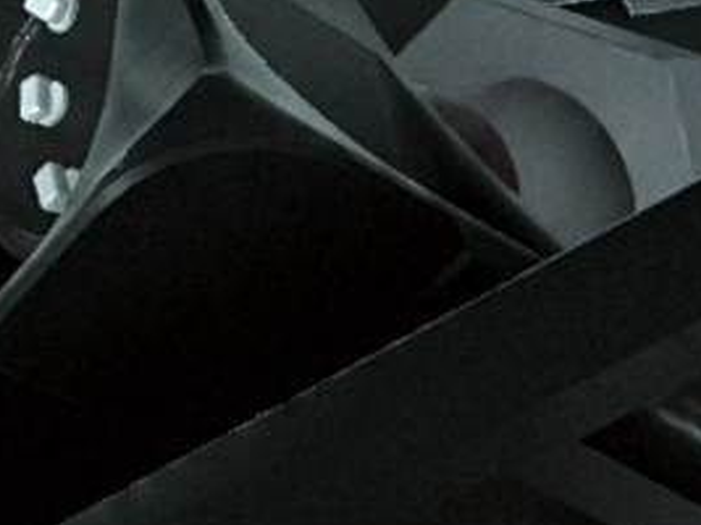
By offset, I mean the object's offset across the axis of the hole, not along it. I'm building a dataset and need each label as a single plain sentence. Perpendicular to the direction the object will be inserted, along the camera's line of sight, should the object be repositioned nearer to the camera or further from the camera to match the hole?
It should be repositioned nearer to the camera.
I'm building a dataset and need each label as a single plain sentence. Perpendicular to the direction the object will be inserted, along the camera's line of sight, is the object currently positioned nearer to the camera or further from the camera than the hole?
It is positioned further from the camera.
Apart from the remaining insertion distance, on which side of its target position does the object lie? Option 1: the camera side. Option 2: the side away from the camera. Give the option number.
2
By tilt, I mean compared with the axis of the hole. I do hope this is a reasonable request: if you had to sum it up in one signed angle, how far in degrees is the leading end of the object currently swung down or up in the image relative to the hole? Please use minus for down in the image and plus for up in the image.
-18.4°
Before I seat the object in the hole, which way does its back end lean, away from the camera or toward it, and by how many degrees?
Away from the camera, by 11.6 degrees.
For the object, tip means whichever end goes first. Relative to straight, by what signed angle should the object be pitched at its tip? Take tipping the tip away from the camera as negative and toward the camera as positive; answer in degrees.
-11.6°
